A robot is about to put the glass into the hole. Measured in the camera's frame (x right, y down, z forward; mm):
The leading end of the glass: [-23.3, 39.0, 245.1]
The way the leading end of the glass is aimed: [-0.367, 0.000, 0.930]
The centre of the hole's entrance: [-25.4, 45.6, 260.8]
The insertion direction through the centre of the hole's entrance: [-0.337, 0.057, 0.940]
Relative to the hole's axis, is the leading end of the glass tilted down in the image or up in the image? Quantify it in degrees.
Up, 3°
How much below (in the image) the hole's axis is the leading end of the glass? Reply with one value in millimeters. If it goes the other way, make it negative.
-5.6
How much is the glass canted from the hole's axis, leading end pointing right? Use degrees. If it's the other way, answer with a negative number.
-2
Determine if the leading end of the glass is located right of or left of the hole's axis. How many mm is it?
Left, 3.3 mm
